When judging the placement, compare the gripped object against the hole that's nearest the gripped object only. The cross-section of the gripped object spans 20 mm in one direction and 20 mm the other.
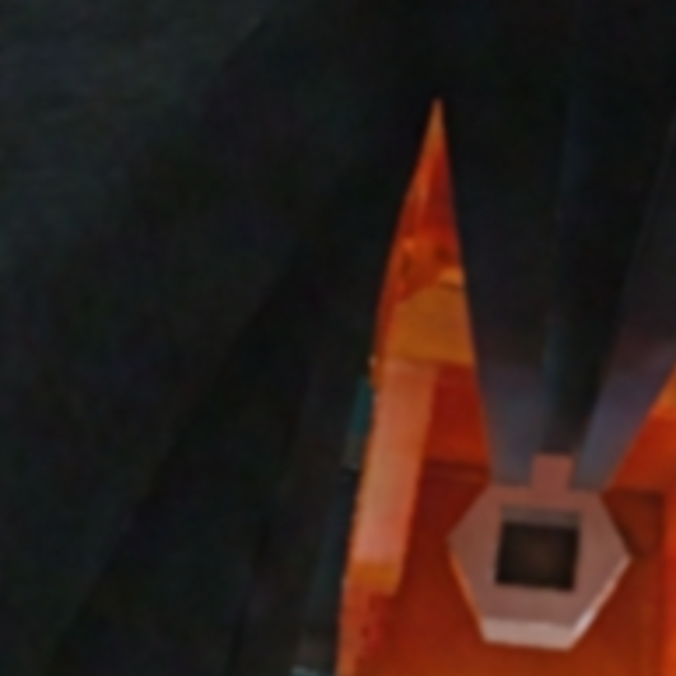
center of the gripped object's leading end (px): (552, 432)
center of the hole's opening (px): (537, 547)
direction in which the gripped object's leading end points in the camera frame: [-0.02, 0.41, 0.91]
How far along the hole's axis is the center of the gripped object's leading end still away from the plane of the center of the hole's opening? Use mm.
Can't tell exactly from nearly end-on: about 65 to 91 mm. A side view would settle it.
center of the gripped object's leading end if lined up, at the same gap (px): (551, 433)
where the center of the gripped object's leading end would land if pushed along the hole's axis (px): (538, 546)
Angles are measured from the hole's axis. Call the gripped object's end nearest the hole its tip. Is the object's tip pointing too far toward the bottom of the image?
No
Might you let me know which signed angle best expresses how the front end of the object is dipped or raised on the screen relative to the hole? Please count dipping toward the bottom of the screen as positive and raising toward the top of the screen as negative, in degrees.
-8°
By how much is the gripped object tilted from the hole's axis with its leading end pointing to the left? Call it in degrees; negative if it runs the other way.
0
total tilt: 8°
